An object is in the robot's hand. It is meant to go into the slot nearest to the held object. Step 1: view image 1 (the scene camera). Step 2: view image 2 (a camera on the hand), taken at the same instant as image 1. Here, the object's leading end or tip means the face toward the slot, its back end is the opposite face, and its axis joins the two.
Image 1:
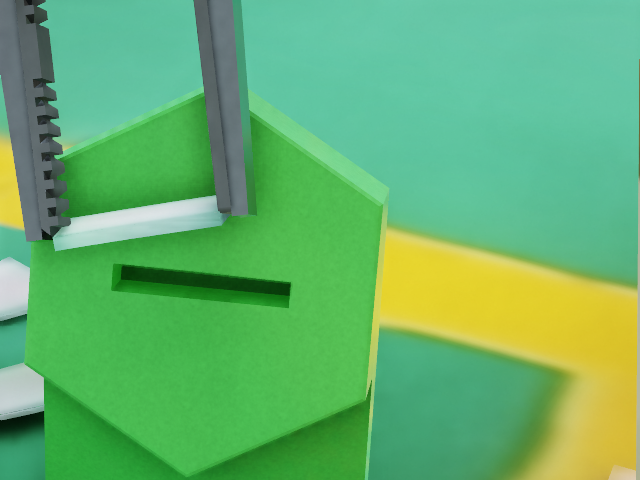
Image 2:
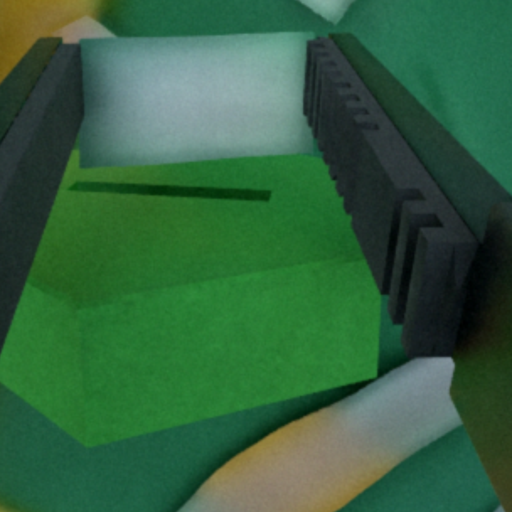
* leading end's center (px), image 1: (153, 211)
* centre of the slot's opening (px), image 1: (200, 285)
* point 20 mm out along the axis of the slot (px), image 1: (187, 305)
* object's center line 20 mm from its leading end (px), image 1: (139, 230)
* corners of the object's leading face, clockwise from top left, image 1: (70, 217), (235, 191), (238, 205), (73, 230)
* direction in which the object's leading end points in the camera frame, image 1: [0.08, -0.22, 0.97]
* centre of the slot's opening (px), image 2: (167, 190)
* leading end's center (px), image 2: (196, 161)
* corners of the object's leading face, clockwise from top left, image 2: (82, 163), (308, 155), (312, 159), (79, 168)
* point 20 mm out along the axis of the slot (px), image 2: (164, 92)
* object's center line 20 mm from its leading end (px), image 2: (193, 39)
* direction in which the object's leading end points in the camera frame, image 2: [0.03, 0.98, 0.20]
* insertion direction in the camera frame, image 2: [0.02, 0.97, 0.22]
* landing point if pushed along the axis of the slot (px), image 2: (198, 229)
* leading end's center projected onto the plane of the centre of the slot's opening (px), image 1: (162, 201)
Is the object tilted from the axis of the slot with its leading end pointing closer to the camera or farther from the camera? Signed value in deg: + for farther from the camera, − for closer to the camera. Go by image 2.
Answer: -1
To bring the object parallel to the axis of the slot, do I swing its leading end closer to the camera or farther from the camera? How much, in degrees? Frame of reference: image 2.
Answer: farther, 1°
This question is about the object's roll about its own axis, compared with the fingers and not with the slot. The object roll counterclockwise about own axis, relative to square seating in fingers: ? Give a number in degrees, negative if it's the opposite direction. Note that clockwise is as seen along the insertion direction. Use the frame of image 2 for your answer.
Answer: +2
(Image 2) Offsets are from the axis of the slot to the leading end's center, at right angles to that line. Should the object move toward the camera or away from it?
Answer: away
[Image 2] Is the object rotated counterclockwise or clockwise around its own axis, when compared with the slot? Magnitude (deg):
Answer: counterclockwise, 14°
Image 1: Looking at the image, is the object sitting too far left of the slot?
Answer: Yes
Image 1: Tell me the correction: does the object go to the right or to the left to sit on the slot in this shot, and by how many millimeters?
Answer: To the right, 8.6 millimeters
